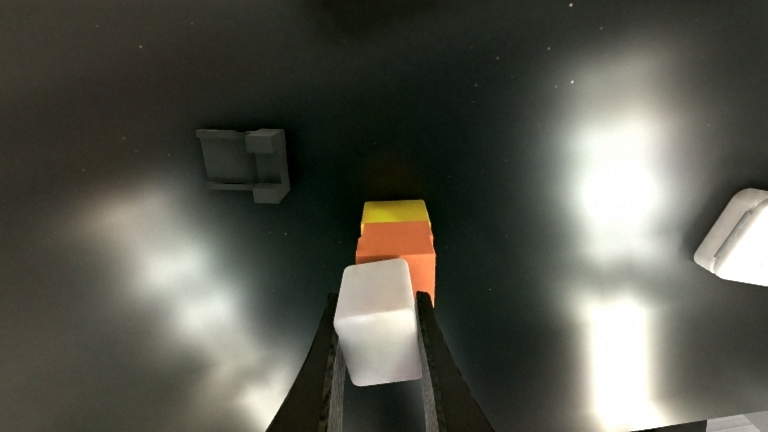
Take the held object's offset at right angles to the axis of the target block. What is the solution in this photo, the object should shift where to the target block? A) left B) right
B

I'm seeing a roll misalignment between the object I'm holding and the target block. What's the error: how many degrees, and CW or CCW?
7.8° CCW

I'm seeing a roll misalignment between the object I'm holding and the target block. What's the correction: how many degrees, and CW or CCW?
7.8° CW

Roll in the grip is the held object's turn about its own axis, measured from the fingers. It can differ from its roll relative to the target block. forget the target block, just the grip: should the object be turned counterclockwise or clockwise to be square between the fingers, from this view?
clockwise

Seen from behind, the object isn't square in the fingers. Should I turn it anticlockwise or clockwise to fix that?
clockwise

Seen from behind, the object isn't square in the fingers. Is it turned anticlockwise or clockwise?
anticlockwise
